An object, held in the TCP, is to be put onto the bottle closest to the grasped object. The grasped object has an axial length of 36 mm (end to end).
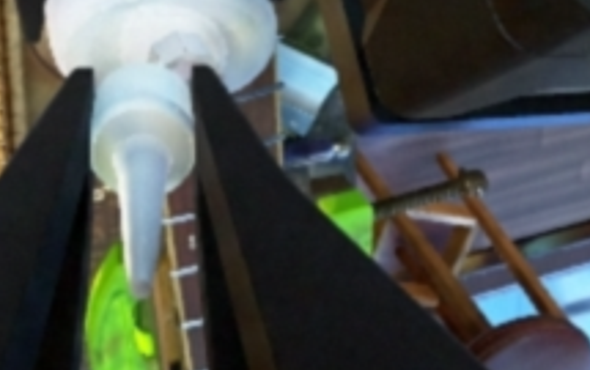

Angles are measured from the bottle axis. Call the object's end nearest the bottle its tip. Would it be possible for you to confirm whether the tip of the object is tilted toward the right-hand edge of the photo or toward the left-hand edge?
It is tilted toward the right-hand edge.
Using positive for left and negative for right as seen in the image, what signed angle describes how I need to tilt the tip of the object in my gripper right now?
10°
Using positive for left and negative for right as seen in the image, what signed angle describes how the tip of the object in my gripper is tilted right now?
-10°
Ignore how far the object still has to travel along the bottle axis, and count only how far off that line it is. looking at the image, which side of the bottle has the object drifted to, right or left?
left
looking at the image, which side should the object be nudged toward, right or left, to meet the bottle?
right
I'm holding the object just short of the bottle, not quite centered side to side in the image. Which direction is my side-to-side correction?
Rightward.
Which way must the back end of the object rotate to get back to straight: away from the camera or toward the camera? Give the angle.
Away from the camera, 7°
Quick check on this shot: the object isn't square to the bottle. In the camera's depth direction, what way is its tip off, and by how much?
Away from the camera, 7°
